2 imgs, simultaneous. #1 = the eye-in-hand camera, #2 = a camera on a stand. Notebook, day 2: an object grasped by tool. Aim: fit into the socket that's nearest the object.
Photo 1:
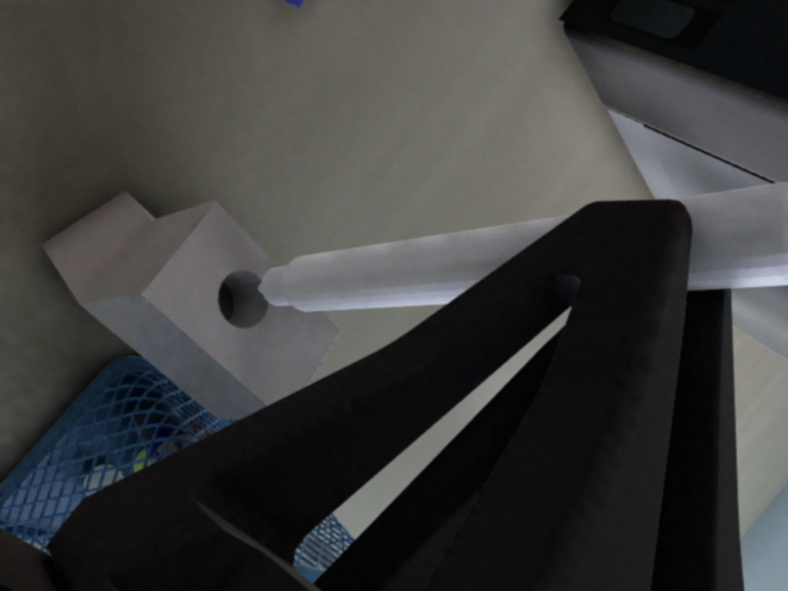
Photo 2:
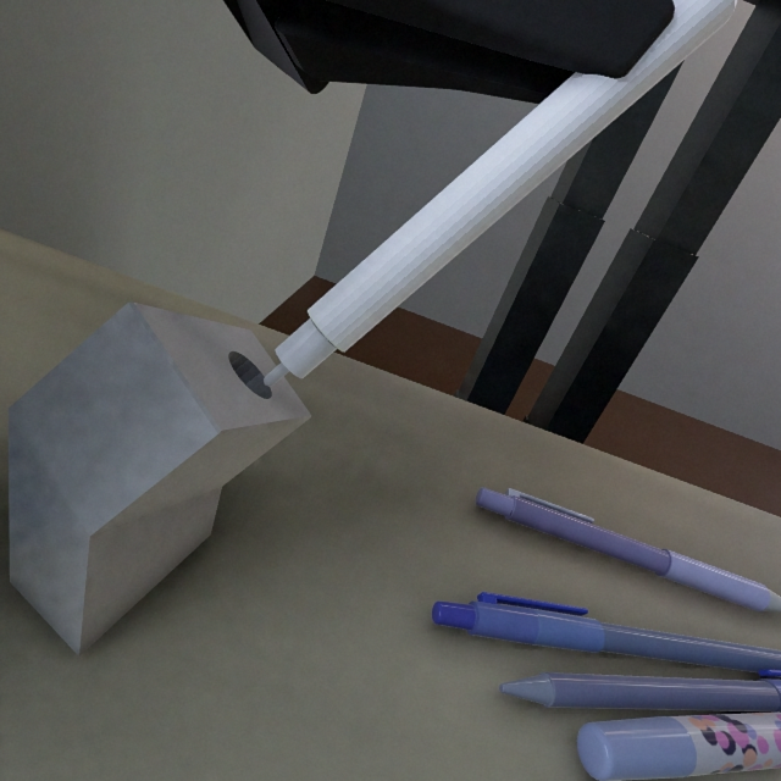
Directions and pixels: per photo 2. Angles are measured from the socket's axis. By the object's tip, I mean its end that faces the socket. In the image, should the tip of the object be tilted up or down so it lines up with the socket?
up

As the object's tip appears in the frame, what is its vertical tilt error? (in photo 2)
Tip tilted down

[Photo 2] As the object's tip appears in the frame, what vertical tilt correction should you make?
Tip tilted up

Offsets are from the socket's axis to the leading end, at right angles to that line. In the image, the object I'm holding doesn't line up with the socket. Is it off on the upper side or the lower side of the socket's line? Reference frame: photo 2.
lower

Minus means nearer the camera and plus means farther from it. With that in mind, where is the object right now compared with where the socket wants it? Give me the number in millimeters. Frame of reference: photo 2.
-2 mm
